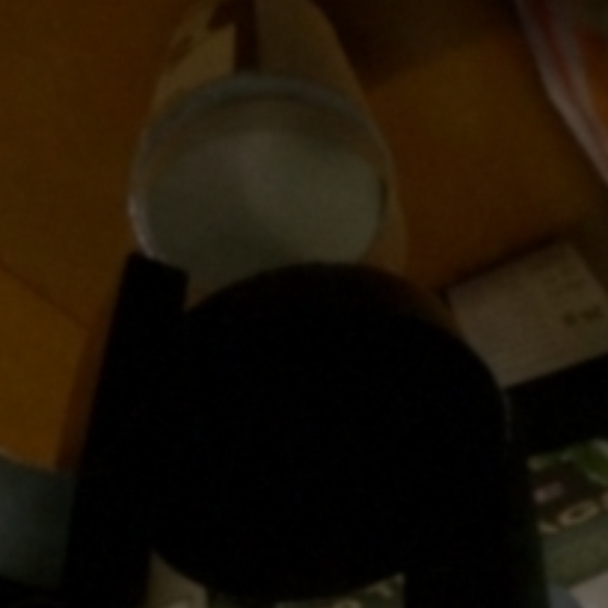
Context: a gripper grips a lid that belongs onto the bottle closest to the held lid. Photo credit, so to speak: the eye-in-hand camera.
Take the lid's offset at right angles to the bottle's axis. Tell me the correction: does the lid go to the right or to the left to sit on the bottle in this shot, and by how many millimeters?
To the left, 3 millimeters

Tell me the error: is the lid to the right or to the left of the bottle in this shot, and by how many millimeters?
To the right, 3 millimeters

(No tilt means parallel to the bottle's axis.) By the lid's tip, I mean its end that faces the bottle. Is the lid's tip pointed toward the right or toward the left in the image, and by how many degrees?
Toward the left, 7.1°

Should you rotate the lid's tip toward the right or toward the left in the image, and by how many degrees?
Toward the right, 7.1°

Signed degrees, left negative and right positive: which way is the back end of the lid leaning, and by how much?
+7.1°

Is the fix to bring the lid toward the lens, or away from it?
Toward the lens, 10 mm.

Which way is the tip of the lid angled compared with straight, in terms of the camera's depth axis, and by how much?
Away from the camera, 9.1°
